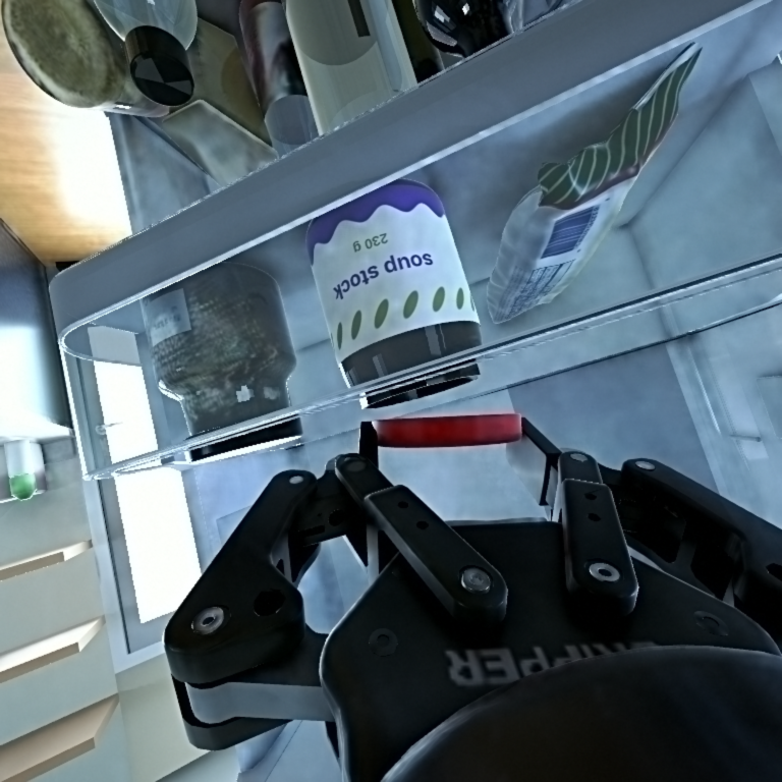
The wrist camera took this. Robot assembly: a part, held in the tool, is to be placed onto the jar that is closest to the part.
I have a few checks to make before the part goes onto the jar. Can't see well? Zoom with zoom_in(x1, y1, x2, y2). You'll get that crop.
zoom_in(310, 240, 620, 550)
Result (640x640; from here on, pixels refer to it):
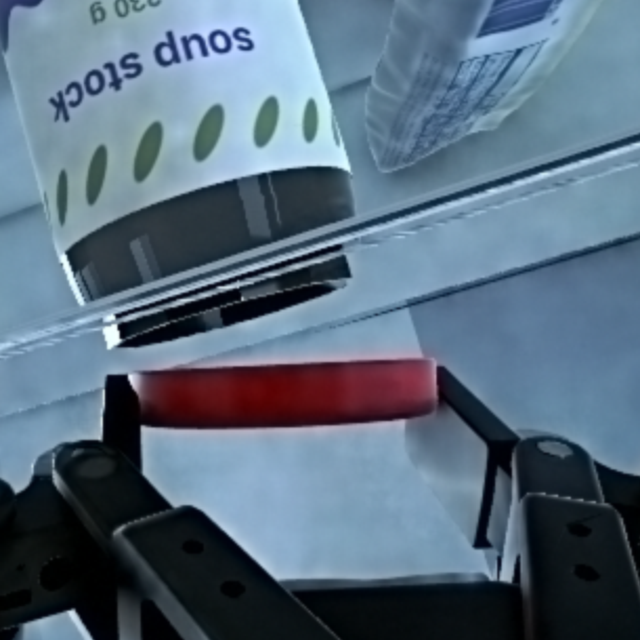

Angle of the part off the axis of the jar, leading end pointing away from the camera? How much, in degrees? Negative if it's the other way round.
0

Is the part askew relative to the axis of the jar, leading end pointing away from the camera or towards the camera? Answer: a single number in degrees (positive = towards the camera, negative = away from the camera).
0

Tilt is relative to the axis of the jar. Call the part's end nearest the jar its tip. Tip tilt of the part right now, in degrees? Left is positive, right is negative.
-12°

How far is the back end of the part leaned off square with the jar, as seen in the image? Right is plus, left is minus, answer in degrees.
-12°

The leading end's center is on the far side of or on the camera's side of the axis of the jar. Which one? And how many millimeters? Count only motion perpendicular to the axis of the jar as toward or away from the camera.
Unclear from this view: probably between 20.0 mm to the camera's side and 5.0 mm to the far side. I'd look again from closer, or from another side.
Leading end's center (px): [277, 365]
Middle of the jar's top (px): [231, 317]
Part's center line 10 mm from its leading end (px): [279, 412]
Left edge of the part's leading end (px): [129, 372]
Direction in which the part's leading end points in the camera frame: [-0.05, -1.00, 0.08]
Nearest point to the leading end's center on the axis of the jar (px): [246, 373]
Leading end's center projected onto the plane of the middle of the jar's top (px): [260, 306]
